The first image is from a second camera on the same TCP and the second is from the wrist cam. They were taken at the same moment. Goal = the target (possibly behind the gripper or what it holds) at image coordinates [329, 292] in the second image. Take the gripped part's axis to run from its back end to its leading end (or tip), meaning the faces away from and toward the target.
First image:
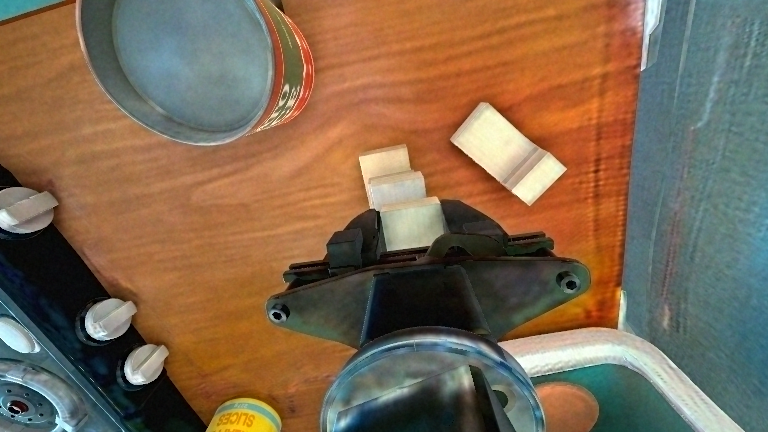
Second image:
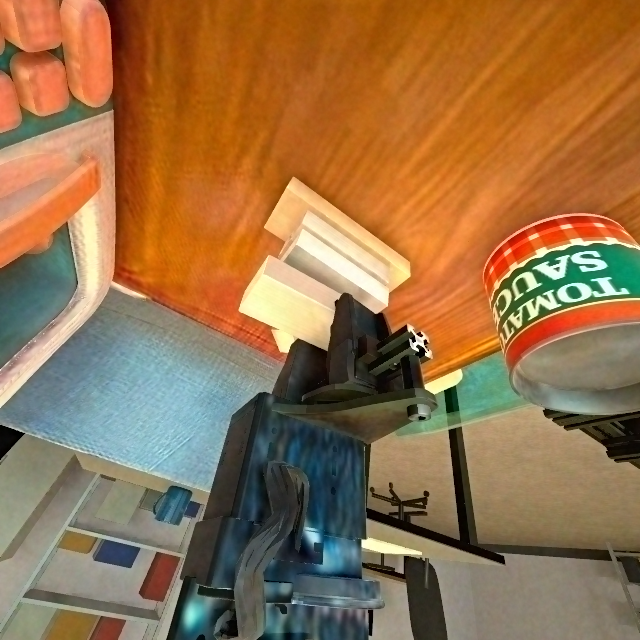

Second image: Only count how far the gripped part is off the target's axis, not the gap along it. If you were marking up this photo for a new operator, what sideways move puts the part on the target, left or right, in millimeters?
Right, 10.0 mm
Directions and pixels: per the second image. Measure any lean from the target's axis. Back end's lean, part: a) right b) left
a
